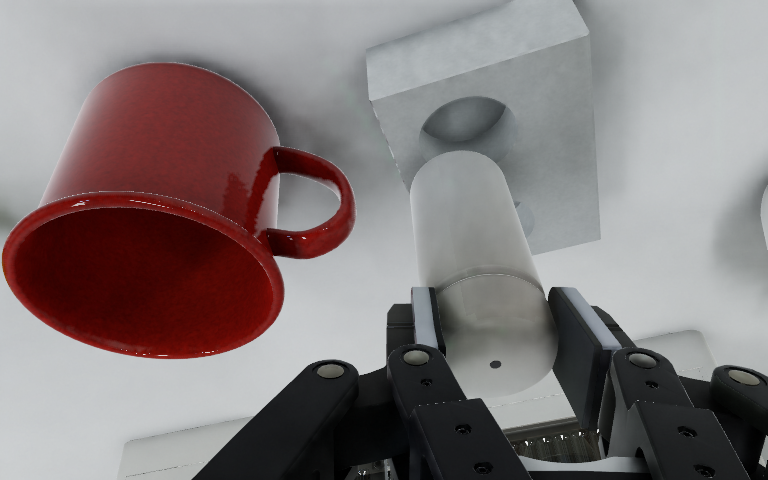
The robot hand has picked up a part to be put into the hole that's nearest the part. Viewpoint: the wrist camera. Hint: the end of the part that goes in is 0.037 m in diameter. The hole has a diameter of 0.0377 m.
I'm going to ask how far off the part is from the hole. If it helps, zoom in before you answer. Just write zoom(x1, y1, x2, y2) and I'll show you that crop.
zoom(210, 40, 650, 480)
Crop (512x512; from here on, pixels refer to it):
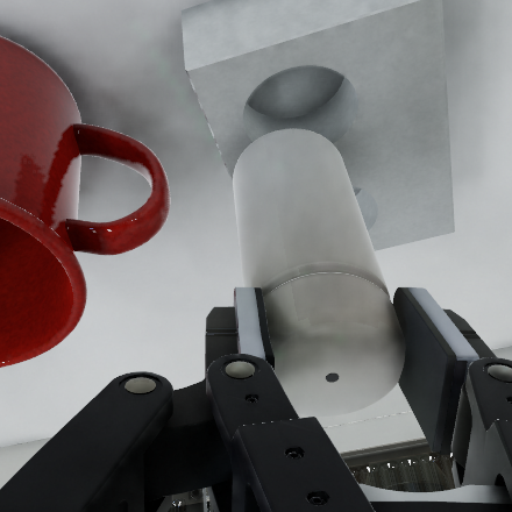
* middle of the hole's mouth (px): (300, 113)
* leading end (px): (287, 173)
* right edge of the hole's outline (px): (358, 99)
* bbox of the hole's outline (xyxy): [242, 65, 358, 156]
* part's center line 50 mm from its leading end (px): (309, 273)
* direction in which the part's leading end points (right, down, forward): [-0.02, -0.62, 0.78]
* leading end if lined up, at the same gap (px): (305, 137)

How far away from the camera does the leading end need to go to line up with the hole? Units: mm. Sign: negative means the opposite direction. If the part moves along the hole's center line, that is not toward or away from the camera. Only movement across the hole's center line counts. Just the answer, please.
-14.3

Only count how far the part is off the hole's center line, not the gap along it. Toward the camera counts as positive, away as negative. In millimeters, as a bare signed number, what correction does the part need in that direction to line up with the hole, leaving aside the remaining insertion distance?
14.3

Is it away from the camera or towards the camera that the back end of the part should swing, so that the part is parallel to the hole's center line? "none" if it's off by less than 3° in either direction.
away
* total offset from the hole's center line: 16.5 mm
